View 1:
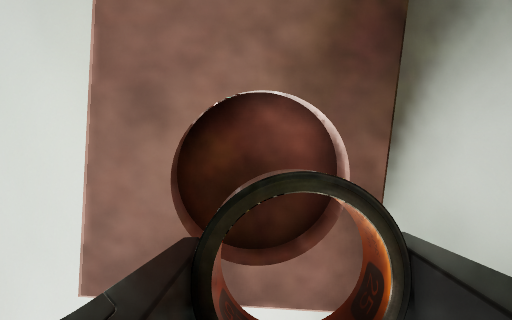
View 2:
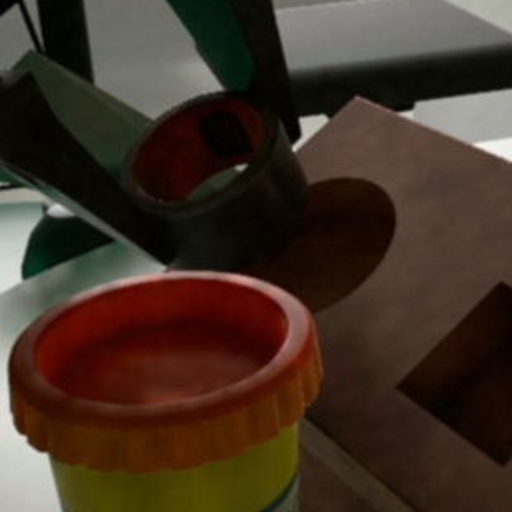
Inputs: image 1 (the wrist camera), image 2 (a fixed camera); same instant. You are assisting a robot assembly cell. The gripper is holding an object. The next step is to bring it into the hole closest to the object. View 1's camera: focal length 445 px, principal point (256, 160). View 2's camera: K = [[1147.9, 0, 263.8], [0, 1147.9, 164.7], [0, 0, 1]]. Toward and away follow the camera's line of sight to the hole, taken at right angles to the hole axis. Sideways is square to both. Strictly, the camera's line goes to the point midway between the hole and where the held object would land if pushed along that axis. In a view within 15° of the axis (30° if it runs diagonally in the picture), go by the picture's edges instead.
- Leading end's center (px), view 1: (291, 255)
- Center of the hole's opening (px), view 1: (261, 180)
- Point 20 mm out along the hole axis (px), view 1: (266, 193)
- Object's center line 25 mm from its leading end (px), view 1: (303, 281)
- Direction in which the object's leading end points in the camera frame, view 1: [-0.01, 0.00, 1.00]
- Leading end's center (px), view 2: (232, 213)
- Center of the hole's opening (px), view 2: (310, 245)
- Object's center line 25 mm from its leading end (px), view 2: (197, 150)
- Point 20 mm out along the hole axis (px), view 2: (277, 196)
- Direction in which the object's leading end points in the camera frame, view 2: [0.35, 0.69, 0.63]
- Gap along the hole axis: 13 mm
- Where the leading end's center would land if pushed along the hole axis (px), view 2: (254, 245)
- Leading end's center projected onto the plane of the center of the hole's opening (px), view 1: (285, 240)
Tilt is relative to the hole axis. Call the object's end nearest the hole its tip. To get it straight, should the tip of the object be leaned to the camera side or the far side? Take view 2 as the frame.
Lean it 5.6° to the camera side.
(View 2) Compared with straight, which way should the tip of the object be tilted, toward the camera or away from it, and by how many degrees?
Toward the camera, 5.6°
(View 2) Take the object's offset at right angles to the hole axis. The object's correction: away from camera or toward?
Toward the camera.
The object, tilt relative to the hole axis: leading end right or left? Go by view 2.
Left
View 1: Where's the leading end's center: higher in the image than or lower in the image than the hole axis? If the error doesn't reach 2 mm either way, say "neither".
Lower
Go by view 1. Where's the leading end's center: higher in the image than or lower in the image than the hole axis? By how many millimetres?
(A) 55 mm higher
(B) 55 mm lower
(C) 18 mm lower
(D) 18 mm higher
C
